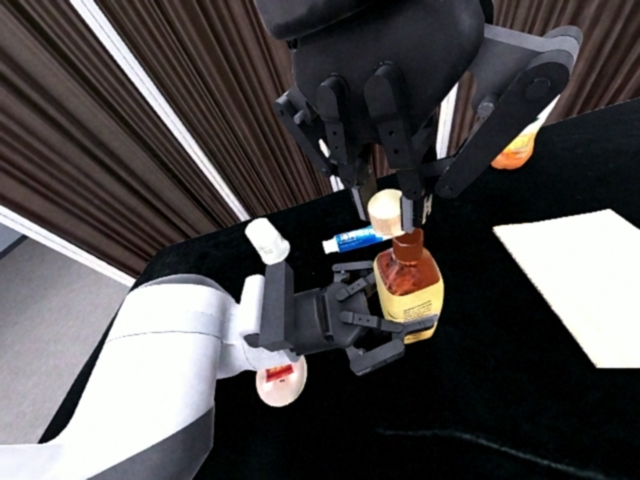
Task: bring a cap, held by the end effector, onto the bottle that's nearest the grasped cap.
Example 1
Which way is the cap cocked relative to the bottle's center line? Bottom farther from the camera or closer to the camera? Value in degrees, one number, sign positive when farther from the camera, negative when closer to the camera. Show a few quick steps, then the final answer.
If it were straight, the cap would be seen about 44° from end-on
It's seen about 37° from end-on
Its top leans 44 - 37 = 7° closer to the camera, so its bottom points farther from the camera
Answer: 7
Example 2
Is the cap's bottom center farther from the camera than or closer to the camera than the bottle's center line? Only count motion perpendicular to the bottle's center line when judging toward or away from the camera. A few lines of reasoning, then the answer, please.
Bottom at x=391, y=222, bottle at x=407, y=234
Gap along the axis ≈ 3.8 mm
Pushed straight on, it lands at x=391, y=226
Its miss has a component of 9.3 px farther from the camera
Scale that way ≈ 0.89 px/mm
Offset = 9.3 / 0.89 = 10.4 mm
Answer: farther
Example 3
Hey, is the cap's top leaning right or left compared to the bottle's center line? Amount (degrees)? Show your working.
Bottom at x=391, y=222
20 mm back along its center line: x=388, y=207
If it were straight, that would be at x=389, y=205
The difference has a component of 1.8 px left
At about 1.36 px/mm, that's 1.8 / 1.36 = 1.3 mm
Its top leans asin(1.3 / 20) = 4° that way, so its bottom points right
Answer: left, 4°
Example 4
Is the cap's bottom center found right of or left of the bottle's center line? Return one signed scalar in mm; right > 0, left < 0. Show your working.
Bottom at x=391, y=222, bottle at x=407, y=234
Gap along the axis ≈ 3.8 mm
Pushed straight on, it lands at x=391, y=226
Its miss has a component of 16.1 px left
Scale that way ≈ 1.28 px/mm
Offset = 16.1 / 1.28 = 12.6 mm
Answer: -12.6
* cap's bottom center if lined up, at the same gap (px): x=407, y=231
